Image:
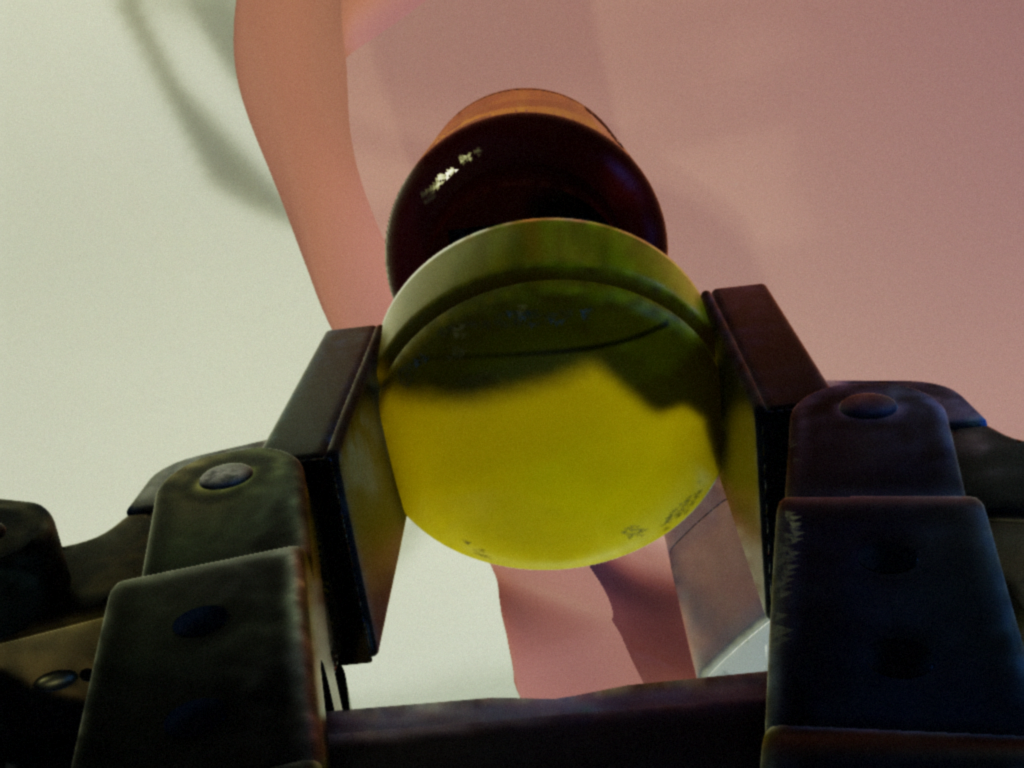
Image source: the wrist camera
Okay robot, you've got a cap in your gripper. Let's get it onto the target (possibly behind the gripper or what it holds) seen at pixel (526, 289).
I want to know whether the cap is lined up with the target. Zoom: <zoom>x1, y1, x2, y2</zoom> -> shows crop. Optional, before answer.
<zoom>310, 100, 910, 700</zoom>
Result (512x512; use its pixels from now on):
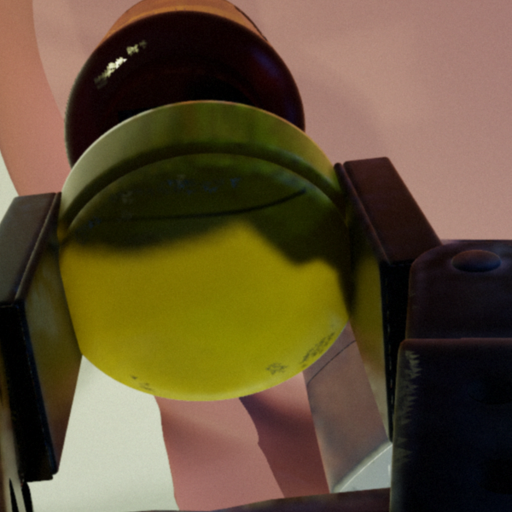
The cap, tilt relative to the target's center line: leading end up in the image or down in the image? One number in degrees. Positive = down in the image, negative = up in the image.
-19.3
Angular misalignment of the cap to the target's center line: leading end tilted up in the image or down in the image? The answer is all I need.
up
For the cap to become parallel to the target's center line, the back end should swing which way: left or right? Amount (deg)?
2.6 degrees left
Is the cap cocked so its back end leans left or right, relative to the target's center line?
right
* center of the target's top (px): [184, 161]
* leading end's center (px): [201, 228]
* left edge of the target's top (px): [94, 161]
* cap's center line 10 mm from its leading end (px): [205, 273]
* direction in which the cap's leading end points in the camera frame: [-0.04, -0.59, 0.80]
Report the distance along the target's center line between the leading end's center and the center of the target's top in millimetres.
Hard to tell from nearly end-on: roughly 25 to 44 mm. A look from the side would settle it.
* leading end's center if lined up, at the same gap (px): [185, 226]
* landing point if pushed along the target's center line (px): [197, 163]
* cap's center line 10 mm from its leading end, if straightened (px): [202, 250]
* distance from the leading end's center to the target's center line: 2.2 mm
